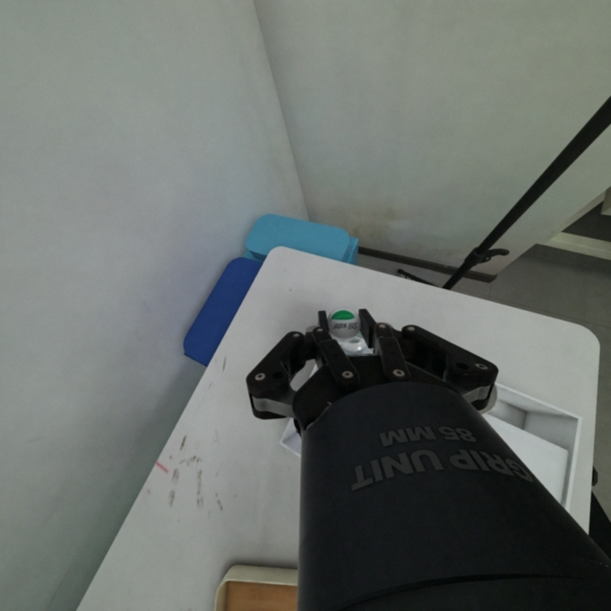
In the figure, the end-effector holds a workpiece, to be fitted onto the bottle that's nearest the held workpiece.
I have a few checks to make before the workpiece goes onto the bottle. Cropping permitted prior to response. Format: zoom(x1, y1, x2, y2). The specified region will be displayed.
zoom(290, 280, 390, 380)
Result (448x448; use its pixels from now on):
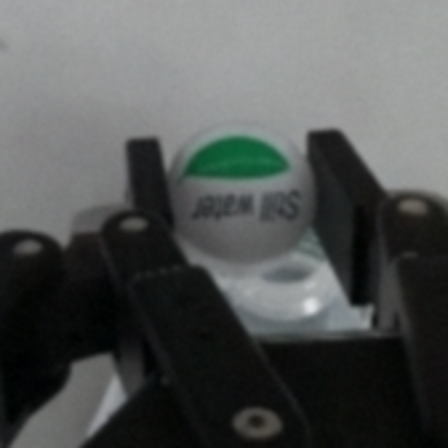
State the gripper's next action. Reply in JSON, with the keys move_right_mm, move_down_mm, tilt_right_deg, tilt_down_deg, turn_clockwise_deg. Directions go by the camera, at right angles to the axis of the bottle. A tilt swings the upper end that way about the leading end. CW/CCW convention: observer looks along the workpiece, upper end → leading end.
{"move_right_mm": 10.3, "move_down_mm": 5.8, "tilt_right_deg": -9, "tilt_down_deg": -1, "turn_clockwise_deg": 0}
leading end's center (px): x=233, y=207
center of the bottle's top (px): x=282, y=235
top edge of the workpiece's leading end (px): x=229, y=138
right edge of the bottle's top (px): x=341, y=232
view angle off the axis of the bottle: 13°
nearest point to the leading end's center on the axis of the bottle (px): x=282, y=230
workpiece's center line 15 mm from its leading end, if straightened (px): x=230, y=189
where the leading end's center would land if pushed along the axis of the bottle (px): x=234, y=212
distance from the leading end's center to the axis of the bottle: 11.8 mm
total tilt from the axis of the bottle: 9°
